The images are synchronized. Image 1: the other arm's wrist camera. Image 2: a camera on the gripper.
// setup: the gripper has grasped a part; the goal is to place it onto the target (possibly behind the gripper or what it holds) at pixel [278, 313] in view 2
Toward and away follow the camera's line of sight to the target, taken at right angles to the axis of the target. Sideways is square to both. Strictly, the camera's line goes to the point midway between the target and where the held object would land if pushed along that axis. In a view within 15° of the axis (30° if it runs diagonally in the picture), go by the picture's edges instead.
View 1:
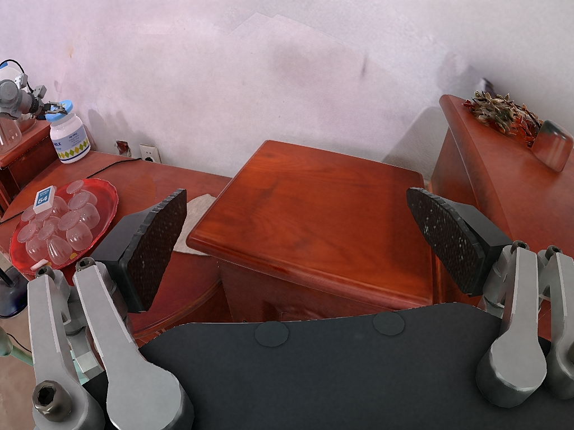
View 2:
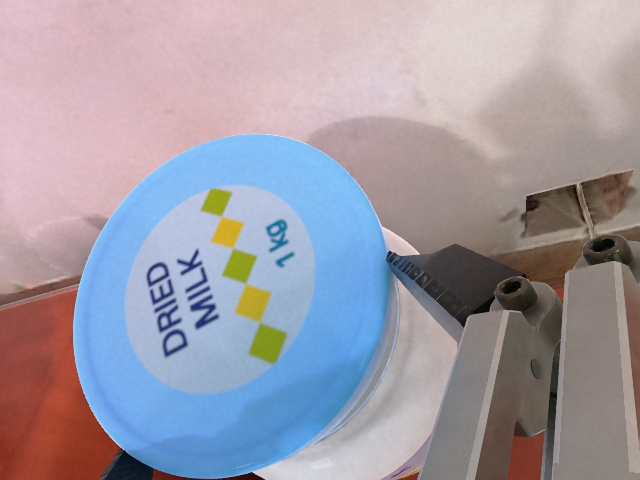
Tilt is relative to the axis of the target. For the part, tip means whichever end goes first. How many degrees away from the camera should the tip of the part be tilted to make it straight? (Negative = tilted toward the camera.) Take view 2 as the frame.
-11°

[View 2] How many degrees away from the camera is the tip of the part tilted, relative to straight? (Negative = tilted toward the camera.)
11°

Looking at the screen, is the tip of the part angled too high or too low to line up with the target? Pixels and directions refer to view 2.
Too high

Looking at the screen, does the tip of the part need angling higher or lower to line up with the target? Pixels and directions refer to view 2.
Lower
